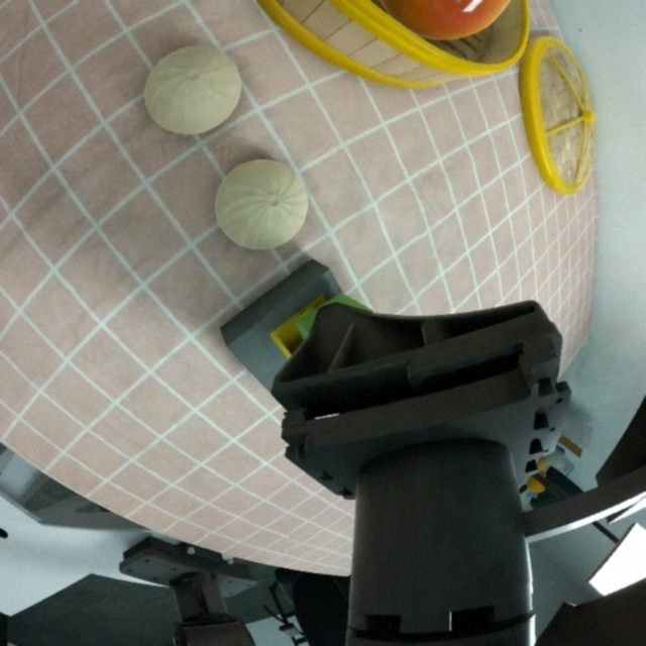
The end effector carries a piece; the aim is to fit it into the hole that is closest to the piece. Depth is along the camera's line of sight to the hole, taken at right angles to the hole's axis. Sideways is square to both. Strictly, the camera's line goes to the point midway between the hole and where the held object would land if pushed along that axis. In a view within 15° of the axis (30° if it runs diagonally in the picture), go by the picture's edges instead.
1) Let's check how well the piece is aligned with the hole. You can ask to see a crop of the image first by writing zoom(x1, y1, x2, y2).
zoom(250, 250, 400, 400)
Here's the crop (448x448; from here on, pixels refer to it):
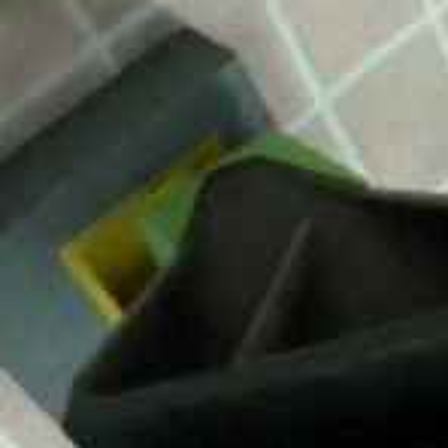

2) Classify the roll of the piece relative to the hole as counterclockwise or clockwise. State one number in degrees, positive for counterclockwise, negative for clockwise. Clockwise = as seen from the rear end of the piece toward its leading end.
-9

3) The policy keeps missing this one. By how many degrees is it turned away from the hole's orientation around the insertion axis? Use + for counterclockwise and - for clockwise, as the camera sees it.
-9°

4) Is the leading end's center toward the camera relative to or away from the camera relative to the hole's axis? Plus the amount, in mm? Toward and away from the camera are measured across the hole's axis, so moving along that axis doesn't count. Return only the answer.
toward, 1 mm

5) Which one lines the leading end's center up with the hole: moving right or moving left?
left
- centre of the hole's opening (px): (183, 258)
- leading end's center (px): (231, 232)
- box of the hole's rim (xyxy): [74, 149, 281, 358]
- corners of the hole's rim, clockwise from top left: (74, 253), (211, 149), (281, 262), (157, 358)
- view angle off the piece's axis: 36 deg
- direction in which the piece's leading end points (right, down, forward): [-0.43, -0.38, 0.82]
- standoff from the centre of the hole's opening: 7 mm
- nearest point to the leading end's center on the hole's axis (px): (197, 273)
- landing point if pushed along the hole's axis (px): (216, 218)
